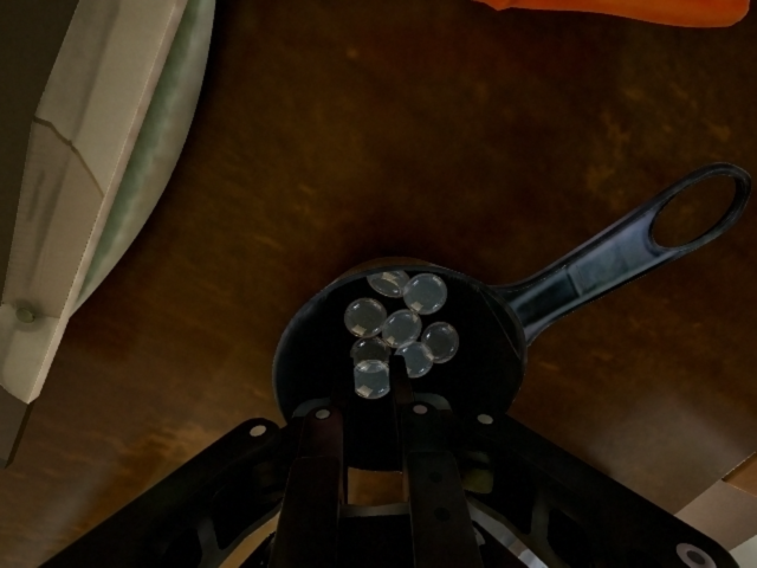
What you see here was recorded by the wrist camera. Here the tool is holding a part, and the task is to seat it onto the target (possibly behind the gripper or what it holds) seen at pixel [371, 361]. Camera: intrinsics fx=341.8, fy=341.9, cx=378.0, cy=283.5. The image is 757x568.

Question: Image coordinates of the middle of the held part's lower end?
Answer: (372, 374)
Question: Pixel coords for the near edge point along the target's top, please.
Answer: (370, 350)
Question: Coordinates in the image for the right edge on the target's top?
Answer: (383, 360)
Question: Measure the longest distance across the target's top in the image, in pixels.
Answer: 25
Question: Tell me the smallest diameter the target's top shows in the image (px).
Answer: 21
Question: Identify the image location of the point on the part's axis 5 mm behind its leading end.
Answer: (372, 381)
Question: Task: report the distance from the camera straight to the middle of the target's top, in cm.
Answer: 15.8 cm
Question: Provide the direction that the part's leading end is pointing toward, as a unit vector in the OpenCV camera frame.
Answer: [-0.03, -0.36, 0.93]
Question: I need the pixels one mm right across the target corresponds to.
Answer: 2.2
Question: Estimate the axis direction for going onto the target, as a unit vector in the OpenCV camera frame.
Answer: [-0.05, -0.38, 0.93]
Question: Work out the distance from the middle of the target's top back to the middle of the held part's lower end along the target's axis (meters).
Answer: 0.0030
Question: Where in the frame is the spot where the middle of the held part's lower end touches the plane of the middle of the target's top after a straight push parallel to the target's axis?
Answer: (371, 370)
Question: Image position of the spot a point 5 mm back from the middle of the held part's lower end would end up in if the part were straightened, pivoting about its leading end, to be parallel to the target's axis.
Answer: (372, 381)
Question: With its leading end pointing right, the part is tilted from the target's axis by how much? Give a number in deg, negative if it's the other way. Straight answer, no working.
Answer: 1
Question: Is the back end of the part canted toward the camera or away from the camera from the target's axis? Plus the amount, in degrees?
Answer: 1° toward
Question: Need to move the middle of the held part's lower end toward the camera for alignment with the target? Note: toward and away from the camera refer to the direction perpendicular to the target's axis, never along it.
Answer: Yes
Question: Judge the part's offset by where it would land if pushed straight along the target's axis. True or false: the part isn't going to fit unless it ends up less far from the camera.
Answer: True
